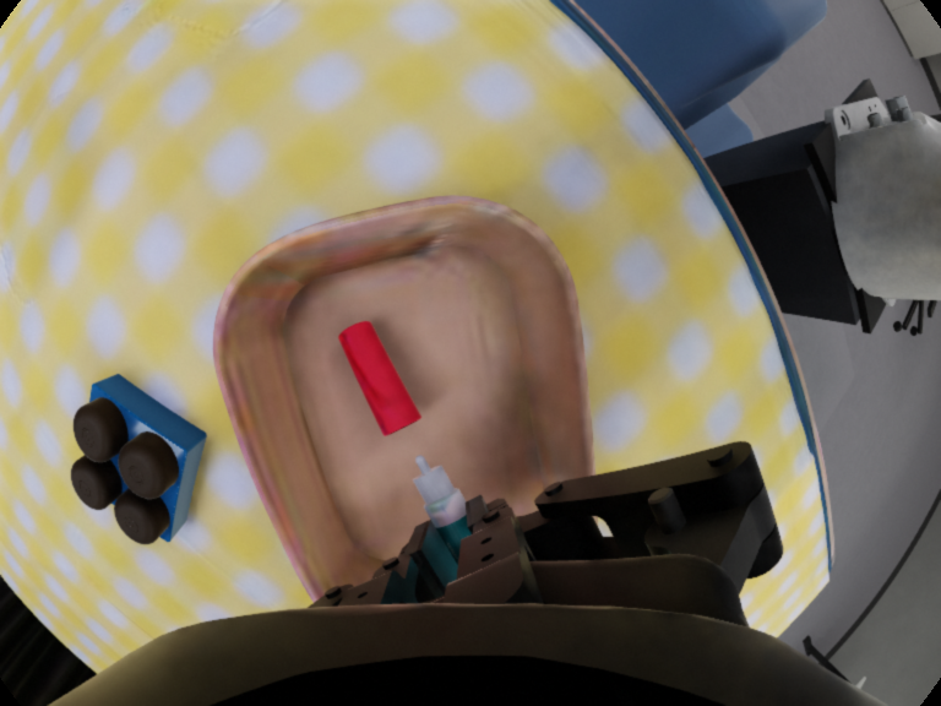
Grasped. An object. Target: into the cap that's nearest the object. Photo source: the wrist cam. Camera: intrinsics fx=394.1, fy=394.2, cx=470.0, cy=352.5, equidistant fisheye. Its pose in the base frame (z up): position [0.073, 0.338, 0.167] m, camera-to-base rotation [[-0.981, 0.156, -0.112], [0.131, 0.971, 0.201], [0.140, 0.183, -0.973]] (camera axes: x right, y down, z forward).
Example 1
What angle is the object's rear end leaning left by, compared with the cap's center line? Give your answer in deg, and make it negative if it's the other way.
0
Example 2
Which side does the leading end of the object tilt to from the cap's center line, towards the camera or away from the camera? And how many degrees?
Away, 1°
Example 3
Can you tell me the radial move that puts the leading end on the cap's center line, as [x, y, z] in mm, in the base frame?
[-0.1, -0.2, 0.3]
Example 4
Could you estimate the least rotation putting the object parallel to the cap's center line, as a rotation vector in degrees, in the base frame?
[-1, 0, 0]
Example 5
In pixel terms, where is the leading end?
(417, 455)
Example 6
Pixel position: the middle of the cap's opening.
(403, 427)
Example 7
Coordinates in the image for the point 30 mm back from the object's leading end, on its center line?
(455, 523)
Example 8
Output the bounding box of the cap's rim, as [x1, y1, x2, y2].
[387, 419, 419, 435]
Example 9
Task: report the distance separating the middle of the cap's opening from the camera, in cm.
15.0 cm
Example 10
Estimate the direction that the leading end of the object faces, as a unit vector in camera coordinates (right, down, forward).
[-0.47, -0.87, 0.13]
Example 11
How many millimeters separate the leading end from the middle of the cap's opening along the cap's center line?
12.0 mm
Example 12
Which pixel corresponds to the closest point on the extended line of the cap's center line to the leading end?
(418, 455)
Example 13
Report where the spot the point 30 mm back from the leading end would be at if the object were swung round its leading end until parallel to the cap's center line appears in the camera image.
(455, 523)
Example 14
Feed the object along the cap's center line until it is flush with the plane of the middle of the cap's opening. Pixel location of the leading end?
(403, 427)
